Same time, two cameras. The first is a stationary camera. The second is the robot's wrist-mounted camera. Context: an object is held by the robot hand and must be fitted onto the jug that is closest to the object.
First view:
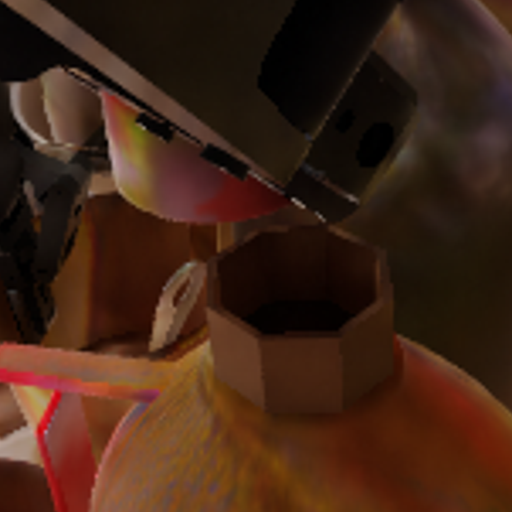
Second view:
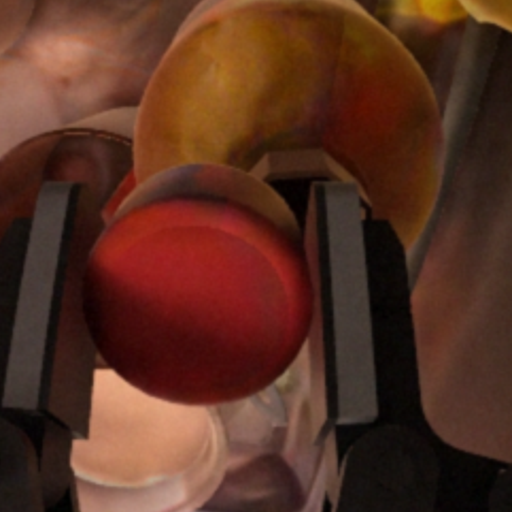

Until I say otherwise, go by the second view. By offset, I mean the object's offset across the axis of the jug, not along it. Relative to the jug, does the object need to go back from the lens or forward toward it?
Back from the lens, 1.2 mm.

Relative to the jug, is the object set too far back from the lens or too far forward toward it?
Too far forward toward the lens, 1.2 mm.

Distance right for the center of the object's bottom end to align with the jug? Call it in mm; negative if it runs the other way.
18.4

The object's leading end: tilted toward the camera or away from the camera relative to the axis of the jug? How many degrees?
Away, 2°

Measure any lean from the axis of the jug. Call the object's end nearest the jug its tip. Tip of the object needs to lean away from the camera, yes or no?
No

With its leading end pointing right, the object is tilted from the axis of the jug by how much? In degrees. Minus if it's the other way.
-1

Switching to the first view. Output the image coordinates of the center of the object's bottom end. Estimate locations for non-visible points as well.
[220, 166]

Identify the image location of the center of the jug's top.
[295, 277]

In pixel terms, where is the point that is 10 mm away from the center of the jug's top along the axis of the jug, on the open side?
[292, 227]

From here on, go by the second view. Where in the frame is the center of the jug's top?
[302, 239]

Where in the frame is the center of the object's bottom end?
[205, 259]

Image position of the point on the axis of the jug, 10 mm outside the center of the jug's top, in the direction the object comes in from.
[306, 259]

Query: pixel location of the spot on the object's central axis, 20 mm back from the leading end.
[196, 308]

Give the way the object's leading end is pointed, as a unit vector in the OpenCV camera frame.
[-0.02, -0.30, 0.95]

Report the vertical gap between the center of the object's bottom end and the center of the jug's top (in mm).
13.0 mm

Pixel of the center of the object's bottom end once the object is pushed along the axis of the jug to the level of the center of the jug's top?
[210, 232]

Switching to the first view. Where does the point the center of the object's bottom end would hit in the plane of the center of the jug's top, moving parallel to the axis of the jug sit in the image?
[227, 227]

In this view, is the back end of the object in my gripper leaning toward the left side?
No

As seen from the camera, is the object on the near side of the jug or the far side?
far

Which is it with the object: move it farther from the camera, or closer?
Move it closer to the camera, 15.3 mm.
